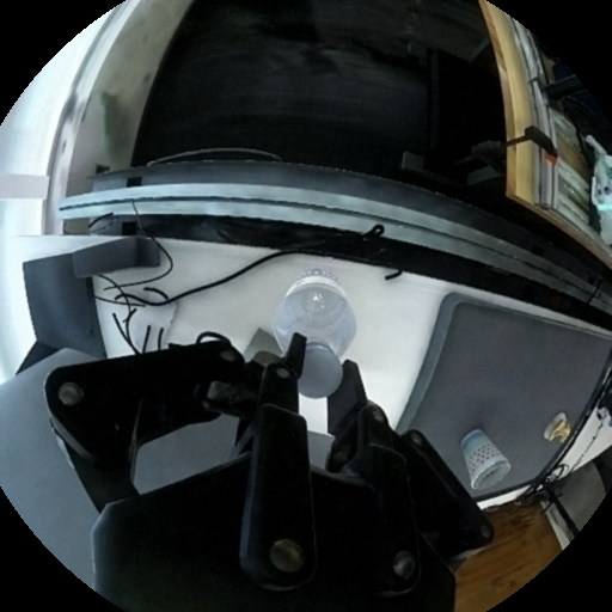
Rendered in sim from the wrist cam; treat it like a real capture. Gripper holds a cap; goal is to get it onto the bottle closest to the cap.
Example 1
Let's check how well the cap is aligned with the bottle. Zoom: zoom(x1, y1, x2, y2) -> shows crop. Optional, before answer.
zoom(220, 290, 340, 410)
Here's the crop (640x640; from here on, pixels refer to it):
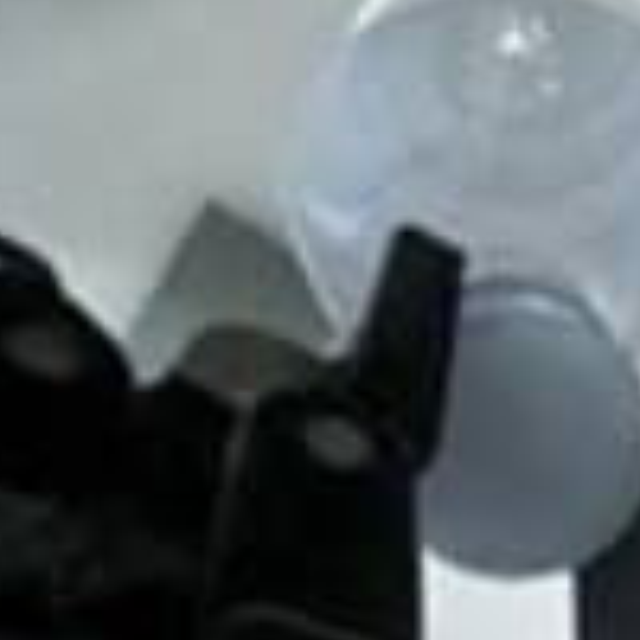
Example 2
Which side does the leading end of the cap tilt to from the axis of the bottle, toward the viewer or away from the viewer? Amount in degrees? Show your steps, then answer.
Leading end at (498, 409)
10 mm back along its center line: (512, 434)
If it were straight, that would be at (495, 461)
The difference has a component of 25.5 px toward the viewer
At about 9.0 px/mm, that's 25.5 / 9.0 = 2.8 mm
Its tail end leans asin(2.8 / 10) = 16° that way, so its leading end points away from the viewer
Final answer: 16 degrees away
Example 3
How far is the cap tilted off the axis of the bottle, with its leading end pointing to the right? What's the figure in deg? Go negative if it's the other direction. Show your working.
Leading end at (498, 409)
10 mm back along its center line: (512, 434)
If it were straight, that would be at (495, 461)
The difference has a component of 15.3 px to the right
At about 10.68 px/mm, that's 15.3 / 10.68 = 1.4 mm
Its tail end leans asin(1.4 / 10) = 8° that way, so its leading end points to the left
Final answer: -8
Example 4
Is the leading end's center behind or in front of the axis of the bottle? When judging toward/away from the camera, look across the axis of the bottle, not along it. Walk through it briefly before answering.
Leading end at (498, 409), bottle at (503, 294)
Gap along the axis ≈ 31.6 mm
Pushed straight on, it lands at (506, 282)
Its miss has a component of 12.0 px toward the viewer
Scale that way ≈ 7.37 px/mm
Offset = 12.0 / 7.37 = 1.6 mm
Final answer: in front
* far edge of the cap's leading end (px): (496, 537)
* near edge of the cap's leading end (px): (500, 275)
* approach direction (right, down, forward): [0.06, -0.27, 0.96]
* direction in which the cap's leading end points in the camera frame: [-0.10, 0.01, 0.99]
